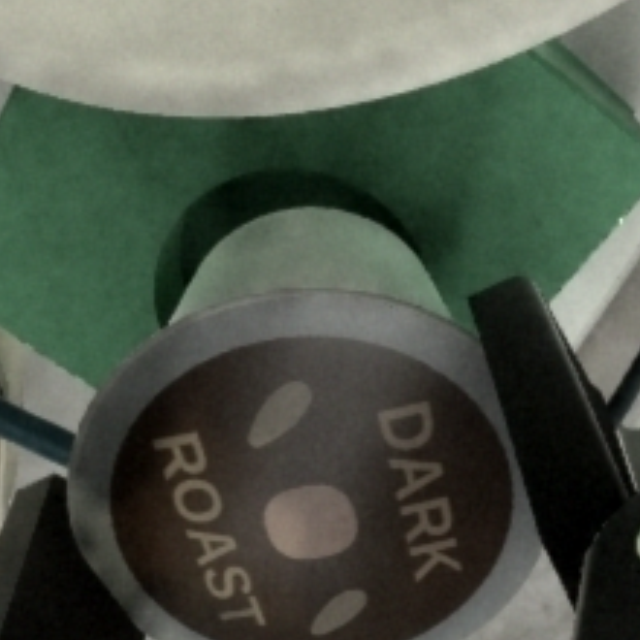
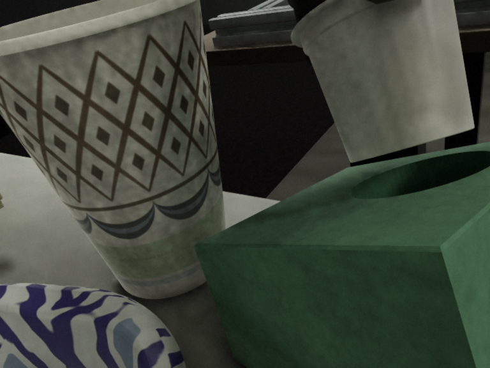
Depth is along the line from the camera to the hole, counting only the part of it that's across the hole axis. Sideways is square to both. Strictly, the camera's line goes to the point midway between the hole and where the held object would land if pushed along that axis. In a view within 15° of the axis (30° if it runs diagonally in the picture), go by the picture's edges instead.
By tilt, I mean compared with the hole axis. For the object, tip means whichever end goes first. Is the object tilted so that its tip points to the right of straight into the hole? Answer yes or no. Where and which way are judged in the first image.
no

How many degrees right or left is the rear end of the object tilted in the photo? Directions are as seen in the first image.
7° right.

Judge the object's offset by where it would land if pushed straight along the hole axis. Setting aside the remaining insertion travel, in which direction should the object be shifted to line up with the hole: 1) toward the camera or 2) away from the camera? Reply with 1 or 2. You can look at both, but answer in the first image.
2

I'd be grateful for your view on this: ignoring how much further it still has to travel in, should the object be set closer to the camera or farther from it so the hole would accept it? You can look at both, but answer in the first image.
farther

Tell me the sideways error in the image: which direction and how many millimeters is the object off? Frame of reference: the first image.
Right, 4 mm
